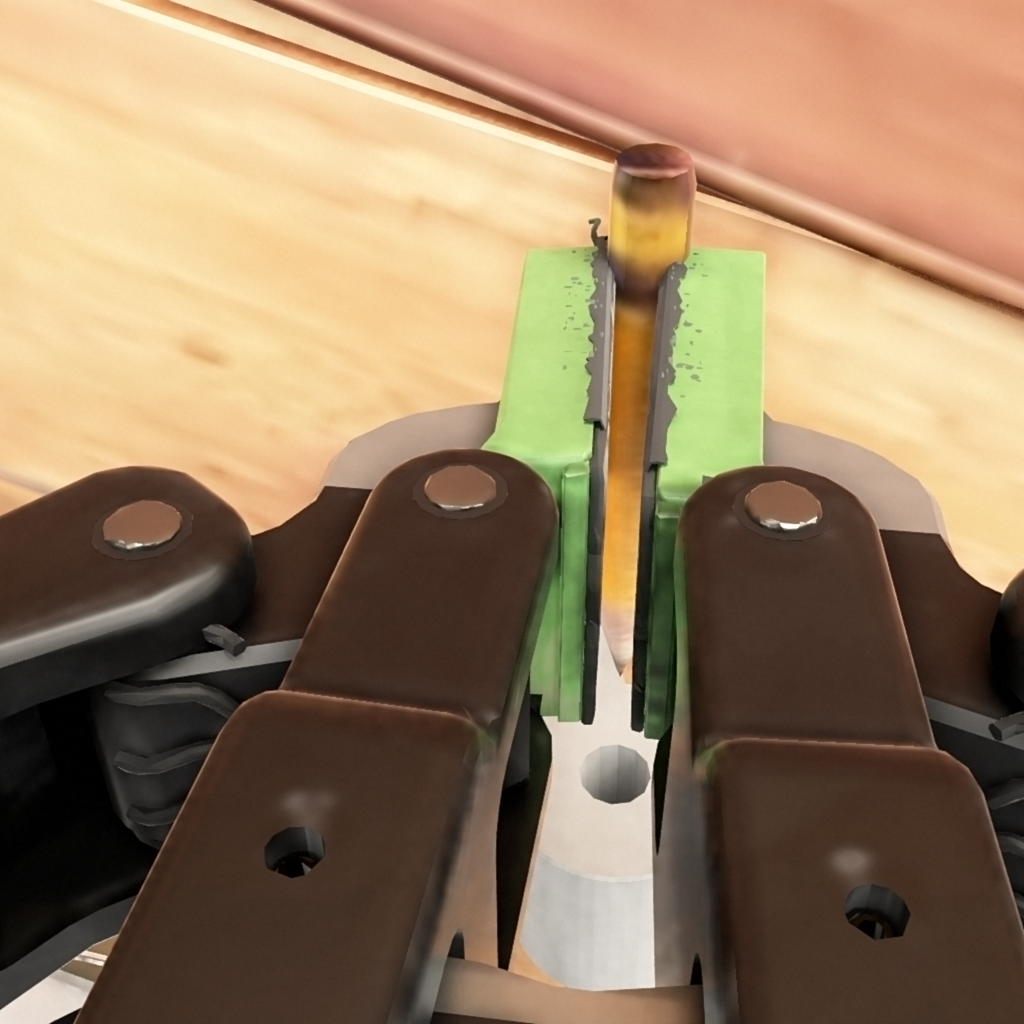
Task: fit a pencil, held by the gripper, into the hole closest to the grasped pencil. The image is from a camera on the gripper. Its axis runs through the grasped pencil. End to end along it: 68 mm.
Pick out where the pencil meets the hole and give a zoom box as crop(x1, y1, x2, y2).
crop(410, 470, 820, 880)
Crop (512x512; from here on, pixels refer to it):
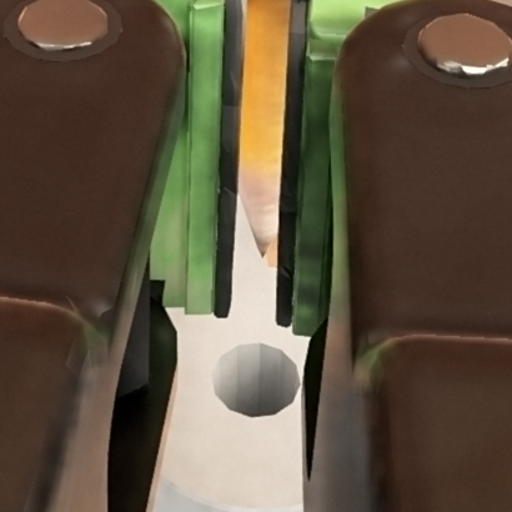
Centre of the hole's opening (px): (255, 379)
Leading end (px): (262, 258)
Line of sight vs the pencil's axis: 39°
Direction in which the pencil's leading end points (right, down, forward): [0.02, 0.73, 0.69]
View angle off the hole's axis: 34°
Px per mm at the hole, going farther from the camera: 8.7
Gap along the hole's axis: 9.6 mm
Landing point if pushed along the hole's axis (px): (260, 317)
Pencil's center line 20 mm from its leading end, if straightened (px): (267, 117)
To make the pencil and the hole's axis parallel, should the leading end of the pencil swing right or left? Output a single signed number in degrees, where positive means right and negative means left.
1
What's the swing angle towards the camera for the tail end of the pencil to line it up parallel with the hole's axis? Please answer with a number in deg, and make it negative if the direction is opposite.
1
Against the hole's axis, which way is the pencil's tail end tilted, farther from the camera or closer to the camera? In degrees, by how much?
1° farther
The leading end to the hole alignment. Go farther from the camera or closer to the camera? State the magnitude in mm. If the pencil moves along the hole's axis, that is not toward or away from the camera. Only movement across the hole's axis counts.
7.4 mm closer
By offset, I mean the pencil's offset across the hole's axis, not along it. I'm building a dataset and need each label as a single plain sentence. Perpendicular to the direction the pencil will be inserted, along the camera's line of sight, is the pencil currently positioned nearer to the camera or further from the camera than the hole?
It is positioned further from the camera.
